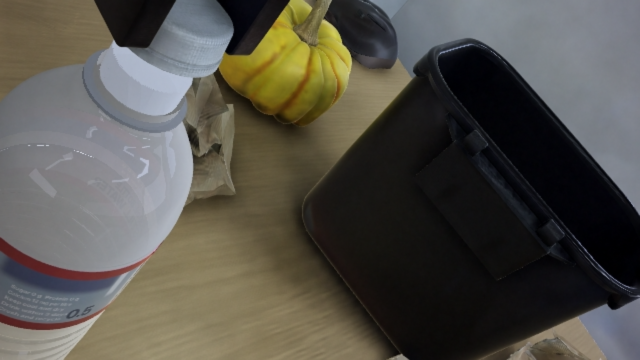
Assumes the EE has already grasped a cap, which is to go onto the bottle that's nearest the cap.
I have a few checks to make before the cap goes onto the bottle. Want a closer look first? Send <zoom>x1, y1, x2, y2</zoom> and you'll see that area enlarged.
<zoom>80, 0, 260, 180</zoom>
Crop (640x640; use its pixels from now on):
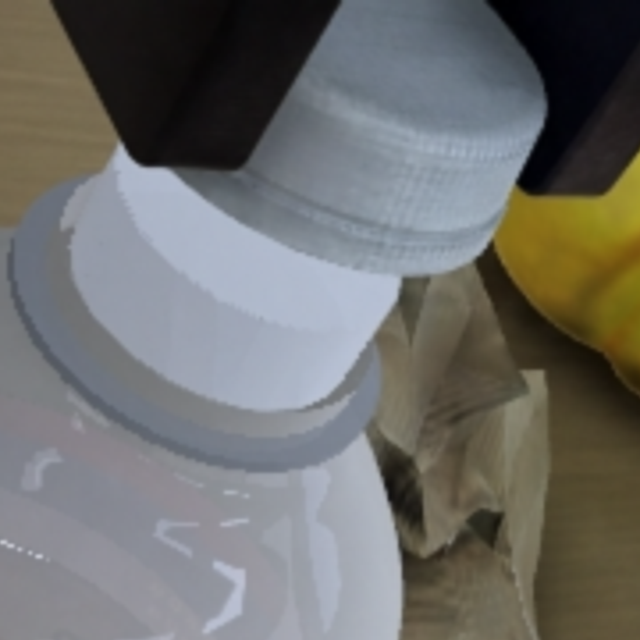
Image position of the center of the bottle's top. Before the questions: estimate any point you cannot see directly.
(265, 216)
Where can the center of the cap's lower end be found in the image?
(312, 145)
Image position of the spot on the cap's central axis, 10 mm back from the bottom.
(366, 31)
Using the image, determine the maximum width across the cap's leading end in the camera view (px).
415 px
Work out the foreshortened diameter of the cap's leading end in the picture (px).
194 px
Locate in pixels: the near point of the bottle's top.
(215, 298)
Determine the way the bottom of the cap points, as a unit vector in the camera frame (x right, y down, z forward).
[-0.52, 0.66, 0.55]
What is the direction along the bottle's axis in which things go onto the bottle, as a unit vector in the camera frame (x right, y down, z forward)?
[-0.58, 0.57, 0.58]
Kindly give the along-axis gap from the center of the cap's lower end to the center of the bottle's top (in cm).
0.7 cm
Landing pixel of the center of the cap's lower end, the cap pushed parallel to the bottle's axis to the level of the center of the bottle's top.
(269, 216)
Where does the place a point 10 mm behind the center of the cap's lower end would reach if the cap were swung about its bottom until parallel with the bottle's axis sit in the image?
(374, 42)
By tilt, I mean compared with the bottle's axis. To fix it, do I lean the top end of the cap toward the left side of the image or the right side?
Right side
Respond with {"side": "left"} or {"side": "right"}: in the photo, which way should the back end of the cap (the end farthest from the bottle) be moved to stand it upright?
{"side": "right"}
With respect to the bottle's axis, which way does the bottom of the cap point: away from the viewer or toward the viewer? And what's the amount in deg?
toward, 5°
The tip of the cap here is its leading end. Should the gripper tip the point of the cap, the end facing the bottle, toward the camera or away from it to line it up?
Away from it
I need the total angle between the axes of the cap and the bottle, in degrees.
7°
